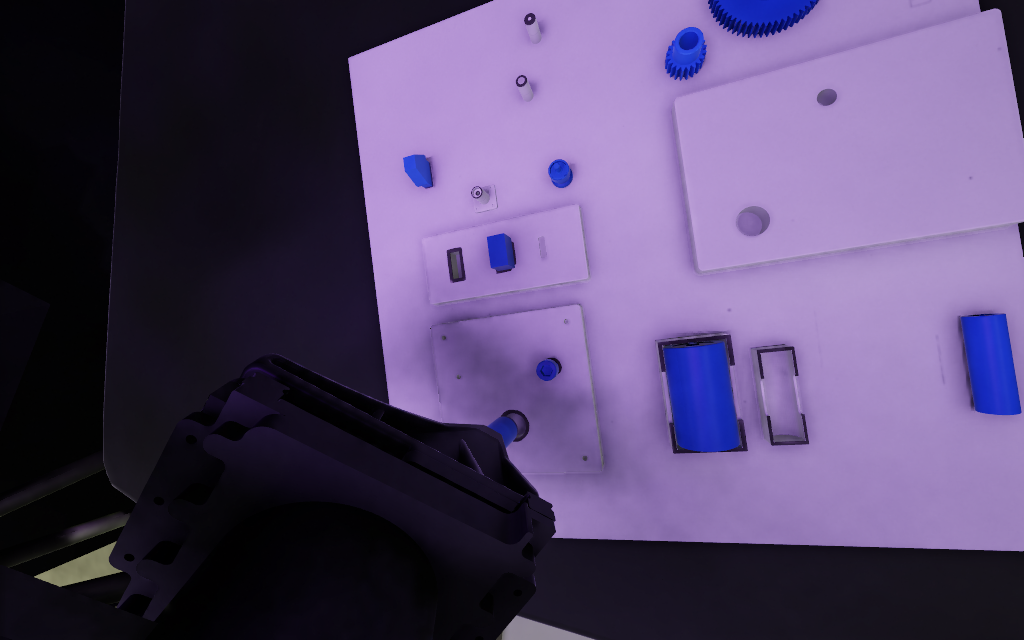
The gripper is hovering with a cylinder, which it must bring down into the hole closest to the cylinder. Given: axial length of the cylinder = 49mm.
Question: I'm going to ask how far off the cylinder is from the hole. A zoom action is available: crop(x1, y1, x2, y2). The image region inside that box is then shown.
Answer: crop(460, 340, 560, 440)
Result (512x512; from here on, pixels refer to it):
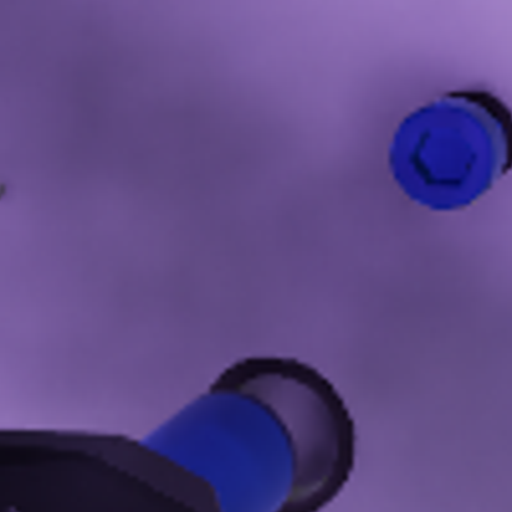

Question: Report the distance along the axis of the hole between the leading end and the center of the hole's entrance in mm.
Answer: 32.9 mm

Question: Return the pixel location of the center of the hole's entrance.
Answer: (276, 438)

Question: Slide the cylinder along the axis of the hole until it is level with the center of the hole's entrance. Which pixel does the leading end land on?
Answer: (307, 389)

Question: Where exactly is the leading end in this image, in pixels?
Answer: (232, 456)

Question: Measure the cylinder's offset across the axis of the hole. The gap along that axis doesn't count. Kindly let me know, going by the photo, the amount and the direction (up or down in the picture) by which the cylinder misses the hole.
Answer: Up, 7.1 mm

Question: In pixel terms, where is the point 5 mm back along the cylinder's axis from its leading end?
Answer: (218, 469)

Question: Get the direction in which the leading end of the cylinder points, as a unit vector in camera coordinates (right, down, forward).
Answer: [0.31, -0.02, 0.95]
